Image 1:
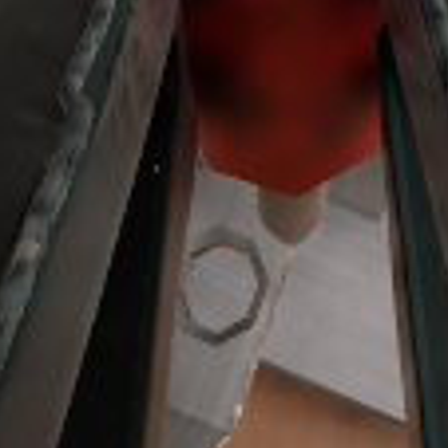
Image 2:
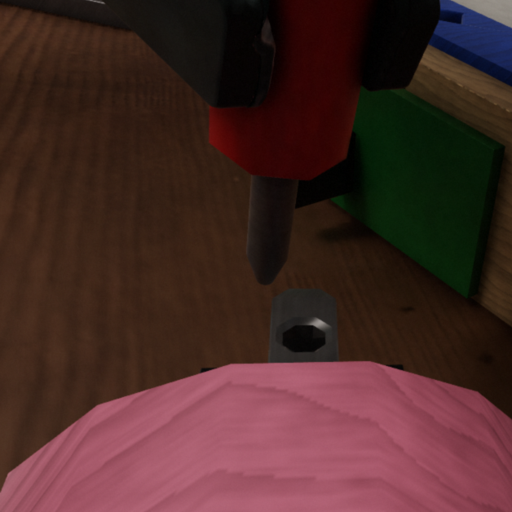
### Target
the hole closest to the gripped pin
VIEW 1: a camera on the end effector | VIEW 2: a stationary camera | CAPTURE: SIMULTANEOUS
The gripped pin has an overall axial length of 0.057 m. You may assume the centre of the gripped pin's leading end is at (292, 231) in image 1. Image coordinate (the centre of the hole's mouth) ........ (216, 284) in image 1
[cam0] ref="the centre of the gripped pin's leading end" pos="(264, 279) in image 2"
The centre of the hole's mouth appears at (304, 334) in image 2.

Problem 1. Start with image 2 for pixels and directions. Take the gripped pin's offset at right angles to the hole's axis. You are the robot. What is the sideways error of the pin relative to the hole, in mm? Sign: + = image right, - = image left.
-5.7 mm

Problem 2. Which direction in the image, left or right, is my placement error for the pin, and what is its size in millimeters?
Left, 5.7 mm

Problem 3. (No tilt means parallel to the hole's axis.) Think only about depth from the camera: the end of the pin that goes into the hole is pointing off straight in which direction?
Away from the camera

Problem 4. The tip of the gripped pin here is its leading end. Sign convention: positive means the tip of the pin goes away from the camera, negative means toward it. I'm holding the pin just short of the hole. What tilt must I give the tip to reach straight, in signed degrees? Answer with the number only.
-15

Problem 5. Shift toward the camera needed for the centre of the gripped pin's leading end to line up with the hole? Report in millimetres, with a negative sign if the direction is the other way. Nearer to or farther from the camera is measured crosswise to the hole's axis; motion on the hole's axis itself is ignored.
-5.2

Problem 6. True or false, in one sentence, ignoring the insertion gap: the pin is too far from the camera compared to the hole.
False, it is not too far from the camera.

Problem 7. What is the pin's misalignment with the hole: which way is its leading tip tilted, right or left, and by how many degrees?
Left, 5 degrees
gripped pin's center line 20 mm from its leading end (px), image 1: (289, 127)
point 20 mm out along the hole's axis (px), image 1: (203, 272)
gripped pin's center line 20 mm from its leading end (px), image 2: (274, 181)
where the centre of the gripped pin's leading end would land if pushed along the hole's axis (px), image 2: (267, 356)
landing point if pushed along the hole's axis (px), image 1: (293, 244)
